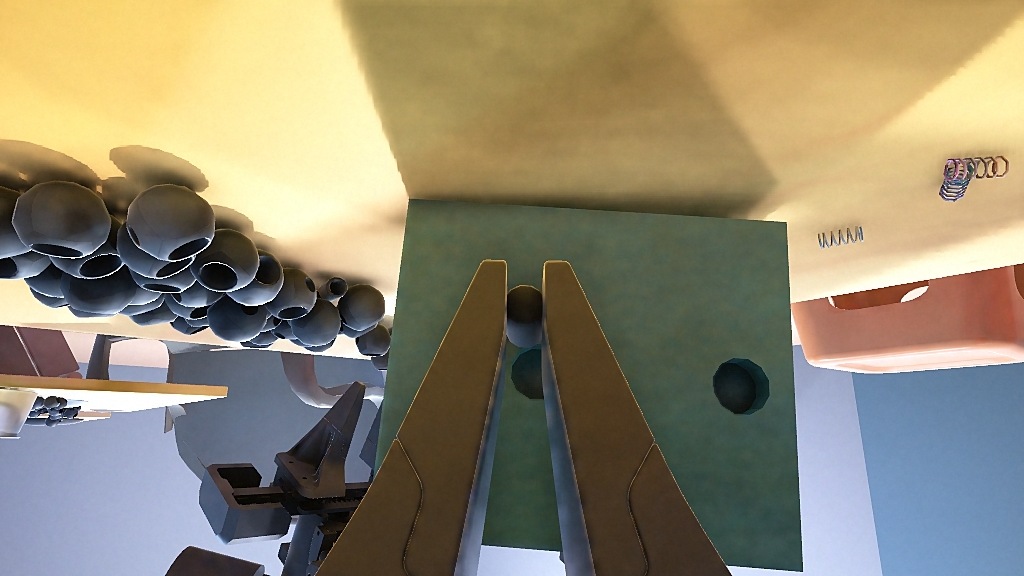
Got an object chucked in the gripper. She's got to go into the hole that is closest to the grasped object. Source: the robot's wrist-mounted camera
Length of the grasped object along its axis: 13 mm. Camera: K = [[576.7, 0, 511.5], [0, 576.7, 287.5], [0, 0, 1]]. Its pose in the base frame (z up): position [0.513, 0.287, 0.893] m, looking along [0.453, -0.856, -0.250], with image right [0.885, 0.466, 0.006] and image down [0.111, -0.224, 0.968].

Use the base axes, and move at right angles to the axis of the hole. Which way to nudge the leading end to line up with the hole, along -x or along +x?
+x
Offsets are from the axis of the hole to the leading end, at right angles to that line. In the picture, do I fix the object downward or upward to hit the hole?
Fix it downward in the picture.
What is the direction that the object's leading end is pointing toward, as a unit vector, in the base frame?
[0.49, -0.85, 0.20]
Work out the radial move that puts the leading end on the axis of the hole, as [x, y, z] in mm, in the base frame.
[2.6, 1.4, 5.4]
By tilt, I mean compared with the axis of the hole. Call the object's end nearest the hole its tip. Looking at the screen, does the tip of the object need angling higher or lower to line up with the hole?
Higher
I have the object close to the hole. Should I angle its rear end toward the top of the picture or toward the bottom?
Bottom
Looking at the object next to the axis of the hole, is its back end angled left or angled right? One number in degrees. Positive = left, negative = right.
1
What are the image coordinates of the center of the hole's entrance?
[538, 371]
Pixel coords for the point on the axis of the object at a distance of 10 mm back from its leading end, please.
[524, 309]
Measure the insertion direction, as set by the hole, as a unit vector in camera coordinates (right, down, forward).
[0.02, 0.25, 0.97]
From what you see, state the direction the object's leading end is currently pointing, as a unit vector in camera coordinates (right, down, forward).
[0.04, 0.44, 0.90]
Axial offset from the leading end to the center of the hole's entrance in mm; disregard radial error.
Can't tell exactly when looking along the axis: about 13 to 27 mm. A side view would help.
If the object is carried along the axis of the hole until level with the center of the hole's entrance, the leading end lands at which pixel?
[524, 348]
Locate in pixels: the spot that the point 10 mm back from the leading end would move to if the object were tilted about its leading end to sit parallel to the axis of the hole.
[525, 320]
